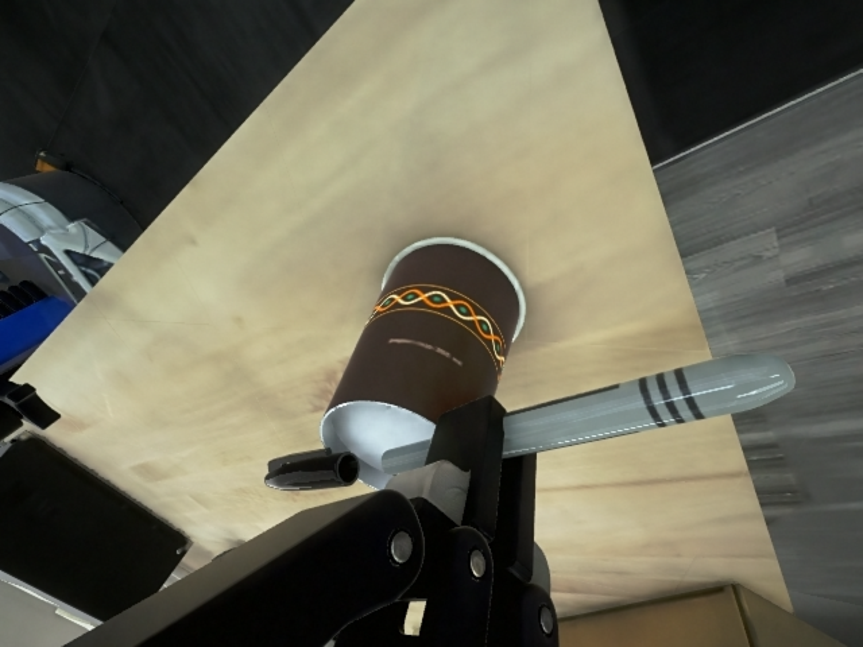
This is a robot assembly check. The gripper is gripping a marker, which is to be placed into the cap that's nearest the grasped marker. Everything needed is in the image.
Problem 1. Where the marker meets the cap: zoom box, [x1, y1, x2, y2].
[320, 400, 470, 550]
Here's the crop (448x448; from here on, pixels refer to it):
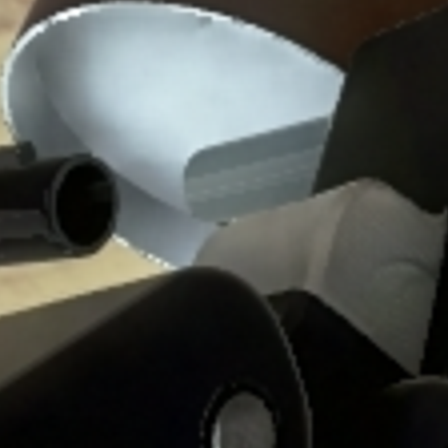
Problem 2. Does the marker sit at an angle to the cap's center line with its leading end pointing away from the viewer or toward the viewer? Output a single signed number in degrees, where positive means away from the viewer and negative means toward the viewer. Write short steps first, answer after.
If it were straight, the marker would be seen about 50° from end-on
It's seen about 40° from end-on
Its tail end leans 50 - 40 = 10° toward the viewer, so its leading end points away from the viewer
Answer: 10
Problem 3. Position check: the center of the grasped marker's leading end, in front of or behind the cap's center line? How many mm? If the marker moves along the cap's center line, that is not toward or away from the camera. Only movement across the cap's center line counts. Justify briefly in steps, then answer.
Leading end at (210, 184), cap at (85, 203)
Gap along the axis ≈ 19.7 mm
Pushed straight in, it lands at (98, 201)
Its miss has a component of 12.7 px away from the viewer
Scale that way ≈ 5.55 px/mm
Offset = 12.7 / 5.55 = 2.3 mm
Answer: Behind, 2.3 mm
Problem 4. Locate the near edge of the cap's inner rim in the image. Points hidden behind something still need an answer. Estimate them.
(55, 208)
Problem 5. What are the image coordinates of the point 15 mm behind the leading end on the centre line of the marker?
(293, 165)
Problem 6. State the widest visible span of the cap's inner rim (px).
84 px
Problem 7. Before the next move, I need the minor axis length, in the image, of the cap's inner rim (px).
57 px
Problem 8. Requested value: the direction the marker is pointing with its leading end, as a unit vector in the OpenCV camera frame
[-0.71, 0.38, 0.59]
